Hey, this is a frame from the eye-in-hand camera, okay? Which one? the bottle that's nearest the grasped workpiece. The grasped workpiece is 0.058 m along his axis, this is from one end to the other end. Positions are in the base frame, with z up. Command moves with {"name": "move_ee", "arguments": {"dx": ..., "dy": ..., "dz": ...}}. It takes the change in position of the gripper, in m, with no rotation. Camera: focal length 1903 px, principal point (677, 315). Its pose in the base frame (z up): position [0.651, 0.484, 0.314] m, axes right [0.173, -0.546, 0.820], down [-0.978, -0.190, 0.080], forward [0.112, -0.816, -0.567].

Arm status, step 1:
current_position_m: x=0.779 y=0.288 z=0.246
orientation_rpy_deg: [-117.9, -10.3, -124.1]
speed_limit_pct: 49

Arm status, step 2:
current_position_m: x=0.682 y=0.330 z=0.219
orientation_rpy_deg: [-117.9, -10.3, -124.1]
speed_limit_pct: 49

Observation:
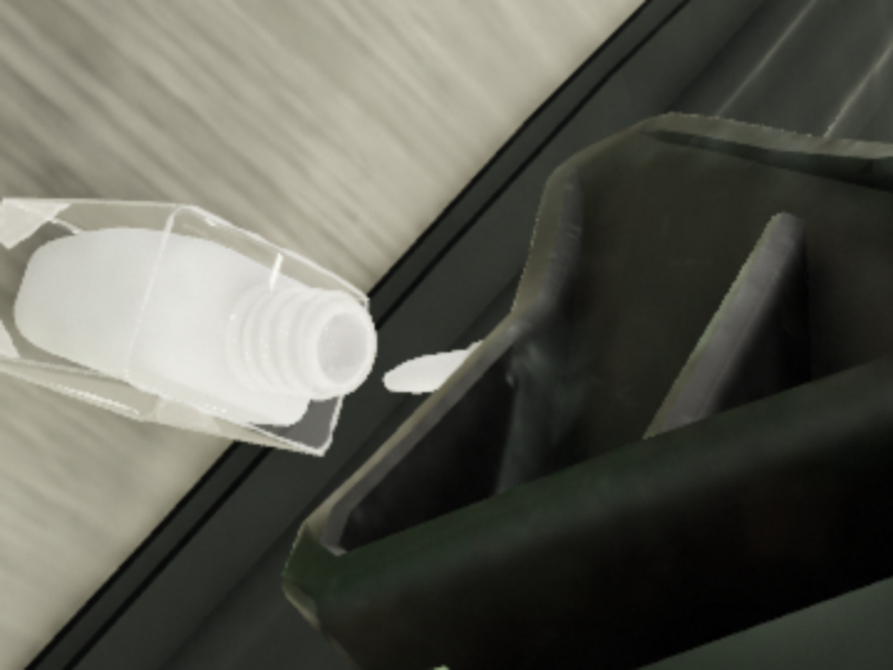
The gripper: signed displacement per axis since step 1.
x=-0.097 y=0.042 z=-0.027
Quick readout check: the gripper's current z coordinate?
0.219 m
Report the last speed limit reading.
49%
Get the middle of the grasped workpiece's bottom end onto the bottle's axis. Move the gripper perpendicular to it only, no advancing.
{"name": "move_ee", "arguments": {"dx": 0.003, "dy": 0.004, "dz": 0.000}}
